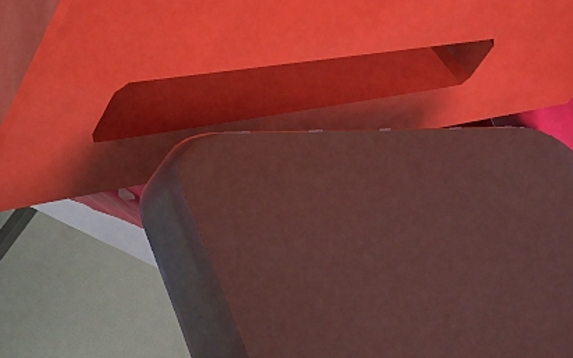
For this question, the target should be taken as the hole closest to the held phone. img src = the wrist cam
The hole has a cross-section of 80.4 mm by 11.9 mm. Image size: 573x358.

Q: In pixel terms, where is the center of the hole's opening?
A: (318, 84)

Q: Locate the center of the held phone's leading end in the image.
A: (364, 142)

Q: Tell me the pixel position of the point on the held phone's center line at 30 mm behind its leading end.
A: (456, 320)

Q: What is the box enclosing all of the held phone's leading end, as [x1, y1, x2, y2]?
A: [152, 119, 540, 168]

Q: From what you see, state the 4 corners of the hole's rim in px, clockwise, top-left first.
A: (118, 83), (500, 37), (464, 85), (86, 144)

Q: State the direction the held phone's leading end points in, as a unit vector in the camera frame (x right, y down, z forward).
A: [-0.38, -0.74, 0.55]

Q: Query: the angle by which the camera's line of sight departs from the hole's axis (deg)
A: 64 degrees

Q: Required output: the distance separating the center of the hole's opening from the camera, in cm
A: 19.4 cm

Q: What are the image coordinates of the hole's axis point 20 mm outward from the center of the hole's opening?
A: (391, 183)

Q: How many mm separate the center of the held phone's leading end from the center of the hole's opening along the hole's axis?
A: 13.5 mm

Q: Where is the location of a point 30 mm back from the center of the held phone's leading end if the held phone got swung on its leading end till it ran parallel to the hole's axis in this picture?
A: (487, 307)

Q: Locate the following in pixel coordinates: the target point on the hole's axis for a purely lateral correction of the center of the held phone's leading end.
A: (367, 150)

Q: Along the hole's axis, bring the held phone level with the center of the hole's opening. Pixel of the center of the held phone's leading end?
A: (315, 76)

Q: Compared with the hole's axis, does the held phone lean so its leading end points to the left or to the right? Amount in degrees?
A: right, 8 degrees

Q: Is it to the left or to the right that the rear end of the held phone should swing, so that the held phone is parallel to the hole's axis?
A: right

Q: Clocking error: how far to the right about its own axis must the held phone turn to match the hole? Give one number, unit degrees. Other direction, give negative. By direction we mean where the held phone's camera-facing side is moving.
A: 0

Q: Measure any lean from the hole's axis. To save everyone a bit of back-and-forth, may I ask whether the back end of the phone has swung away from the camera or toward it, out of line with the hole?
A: Toward

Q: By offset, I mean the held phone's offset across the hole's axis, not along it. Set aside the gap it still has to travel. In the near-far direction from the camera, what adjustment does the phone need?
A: Move it farther from the camera.

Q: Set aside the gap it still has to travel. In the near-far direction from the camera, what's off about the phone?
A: It's too near the camera.
